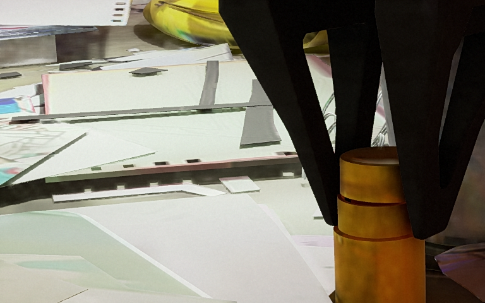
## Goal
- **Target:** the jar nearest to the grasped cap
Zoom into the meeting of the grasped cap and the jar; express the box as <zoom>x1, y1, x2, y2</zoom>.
<zoom>280, 80, 460, 260</zoom>
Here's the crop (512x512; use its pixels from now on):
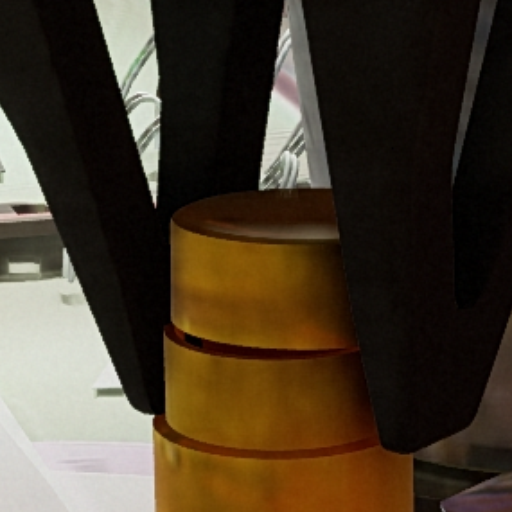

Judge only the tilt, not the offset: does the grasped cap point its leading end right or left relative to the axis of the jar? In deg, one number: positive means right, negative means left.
-1

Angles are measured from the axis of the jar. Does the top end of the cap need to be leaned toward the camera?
Yes

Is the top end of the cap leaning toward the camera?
No

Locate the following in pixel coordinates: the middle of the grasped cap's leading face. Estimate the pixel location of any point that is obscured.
(307, 317)

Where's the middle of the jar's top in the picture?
(279, 326)

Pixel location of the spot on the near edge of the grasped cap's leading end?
(308, 349)

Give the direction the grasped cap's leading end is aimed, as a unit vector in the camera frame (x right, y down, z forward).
[0.03, 0.98, 0.20]

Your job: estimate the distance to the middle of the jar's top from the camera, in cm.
41.1 cm

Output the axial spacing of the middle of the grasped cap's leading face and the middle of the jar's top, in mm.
1.2

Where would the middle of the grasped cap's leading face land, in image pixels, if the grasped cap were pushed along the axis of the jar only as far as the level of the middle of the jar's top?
(307, 328)

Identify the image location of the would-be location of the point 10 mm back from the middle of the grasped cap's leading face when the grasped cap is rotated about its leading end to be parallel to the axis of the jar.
(305, 225)
